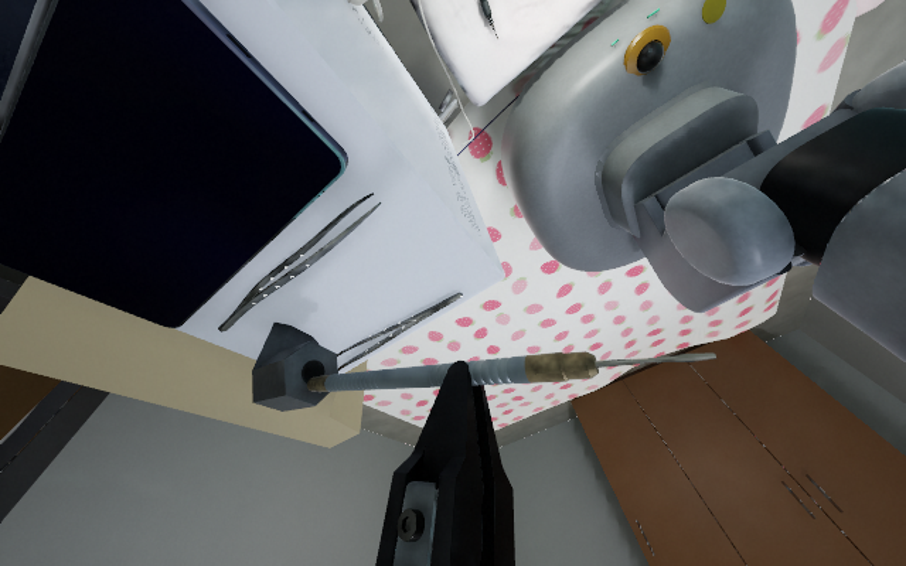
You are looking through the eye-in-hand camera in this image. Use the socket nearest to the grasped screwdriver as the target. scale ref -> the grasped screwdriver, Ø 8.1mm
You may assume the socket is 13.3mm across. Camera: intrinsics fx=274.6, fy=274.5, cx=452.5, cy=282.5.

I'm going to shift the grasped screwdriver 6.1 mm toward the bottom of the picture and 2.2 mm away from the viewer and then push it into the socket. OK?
No. That move goes the wrong way. Swing the grasped screwdriver's rear end 5° toward the top of the picture, pivoting on its leading end. Move the grasped screwdriver 6.1 mm toward the top of the picture and 2.2 mm away from the viewer. Then push it straight in.
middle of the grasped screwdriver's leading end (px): [312, 384]
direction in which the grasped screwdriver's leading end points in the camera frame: [-0.82, 0.23, 0.53]
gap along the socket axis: 1.4 mm
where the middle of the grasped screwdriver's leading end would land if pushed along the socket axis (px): [311, 384]
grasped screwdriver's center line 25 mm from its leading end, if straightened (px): [341, 377]
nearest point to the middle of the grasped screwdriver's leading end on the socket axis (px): [315, 371]
